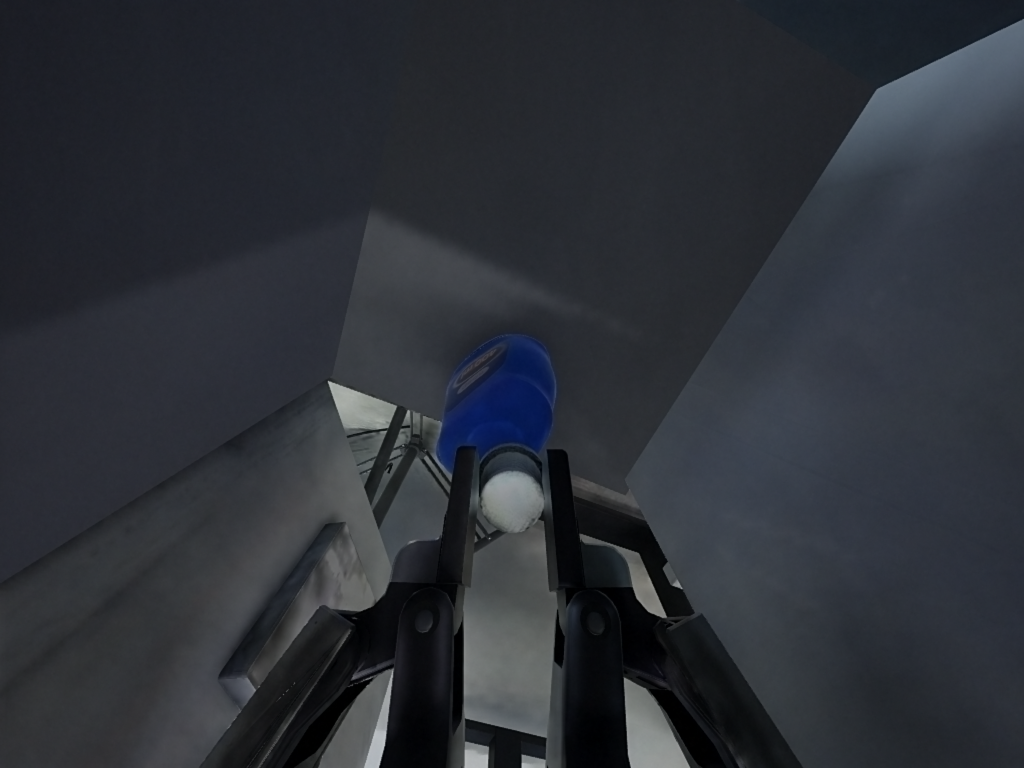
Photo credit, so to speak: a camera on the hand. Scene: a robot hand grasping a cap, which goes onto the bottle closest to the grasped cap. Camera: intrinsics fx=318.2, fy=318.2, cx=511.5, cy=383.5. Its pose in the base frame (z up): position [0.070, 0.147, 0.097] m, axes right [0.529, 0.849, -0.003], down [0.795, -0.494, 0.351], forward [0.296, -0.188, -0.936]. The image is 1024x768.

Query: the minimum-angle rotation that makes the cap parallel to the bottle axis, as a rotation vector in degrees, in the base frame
[11, 15, 0]
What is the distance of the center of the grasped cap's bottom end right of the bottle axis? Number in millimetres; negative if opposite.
9
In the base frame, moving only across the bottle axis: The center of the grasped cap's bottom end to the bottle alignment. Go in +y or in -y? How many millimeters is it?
-y, 8 mm
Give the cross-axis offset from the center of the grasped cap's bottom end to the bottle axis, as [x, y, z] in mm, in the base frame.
[-5.1, -7.9, 0.0]
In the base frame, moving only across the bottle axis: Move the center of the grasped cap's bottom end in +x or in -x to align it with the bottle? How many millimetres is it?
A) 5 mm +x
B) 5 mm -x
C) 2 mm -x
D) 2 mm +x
B
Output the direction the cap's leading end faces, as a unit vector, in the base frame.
[0.25, -0.18, -0.95]
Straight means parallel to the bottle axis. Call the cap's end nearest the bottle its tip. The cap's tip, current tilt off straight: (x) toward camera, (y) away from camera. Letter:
y
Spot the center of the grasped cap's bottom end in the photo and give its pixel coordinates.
[511, 474]
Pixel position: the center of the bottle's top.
[487, 461]
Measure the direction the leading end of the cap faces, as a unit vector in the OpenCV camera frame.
[-0.02, -0.04, 1.00]
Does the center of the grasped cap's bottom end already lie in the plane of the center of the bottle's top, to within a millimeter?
No
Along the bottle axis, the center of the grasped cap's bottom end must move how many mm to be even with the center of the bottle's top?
9 mm
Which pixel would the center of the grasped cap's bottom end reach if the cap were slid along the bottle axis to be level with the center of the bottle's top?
[511, 461]
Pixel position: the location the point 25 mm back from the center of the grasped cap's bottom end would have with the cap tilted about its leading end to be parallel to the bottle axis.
[510, 526]
